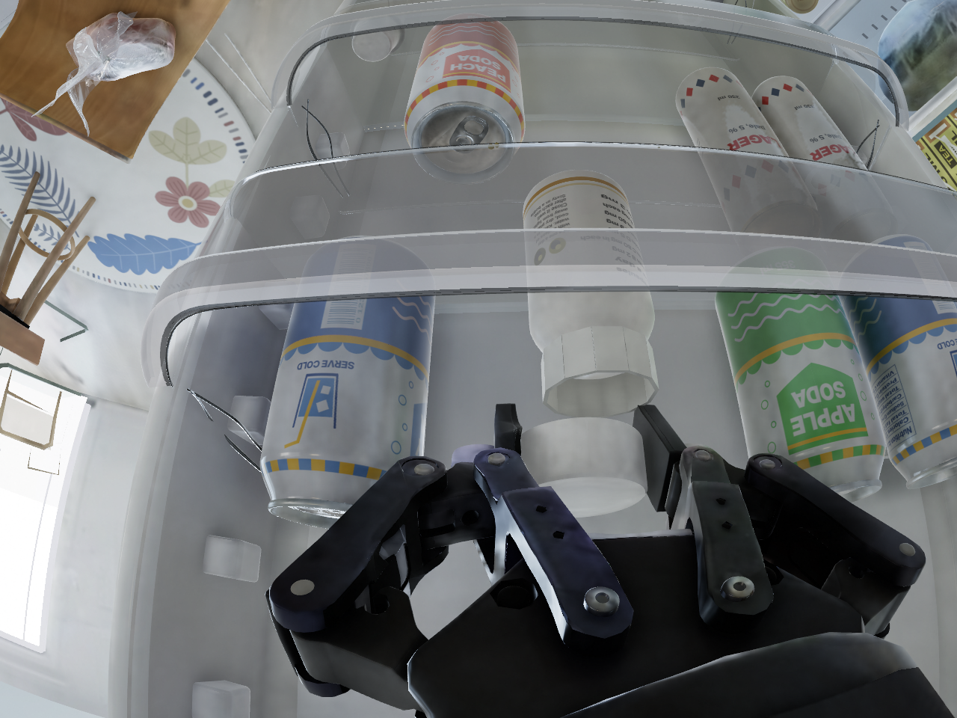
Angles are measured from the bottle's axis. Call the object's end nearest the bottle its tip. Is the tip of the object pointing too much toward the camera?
No
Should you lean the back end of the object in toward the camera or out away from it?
away
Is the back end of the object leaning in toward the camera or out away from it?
toward
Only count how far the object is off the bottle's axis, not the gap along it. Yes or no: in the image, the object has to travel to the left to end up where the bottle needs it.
No
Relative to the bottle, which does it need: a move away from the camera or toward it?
toward
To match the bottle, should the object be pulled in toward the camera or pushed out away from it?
Pulled in
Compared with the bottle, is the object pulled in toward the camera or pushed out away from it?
Pushed out
